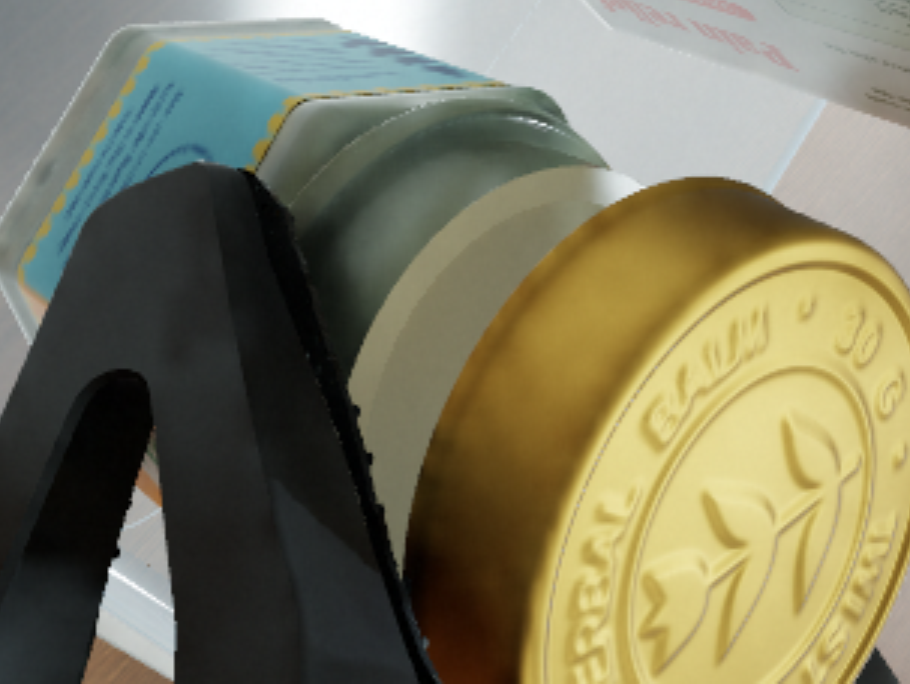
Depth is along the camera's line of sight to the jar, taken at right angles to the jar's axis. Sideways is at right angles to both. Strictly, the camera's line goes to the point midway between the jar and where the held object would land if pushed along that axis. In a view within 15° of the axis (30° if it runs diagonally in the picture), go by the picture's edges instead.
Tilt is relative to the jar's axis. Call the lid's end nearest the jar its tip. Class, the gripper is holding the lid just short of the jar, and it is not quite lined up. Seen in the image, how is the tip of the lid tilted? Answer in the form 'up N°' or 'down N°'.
up 2°
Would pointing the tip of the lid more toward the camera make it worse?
Yes
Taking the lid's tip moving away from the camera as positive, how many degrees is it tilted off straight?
-3°
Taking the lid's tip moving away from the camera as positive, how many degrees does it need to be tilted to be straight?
3°
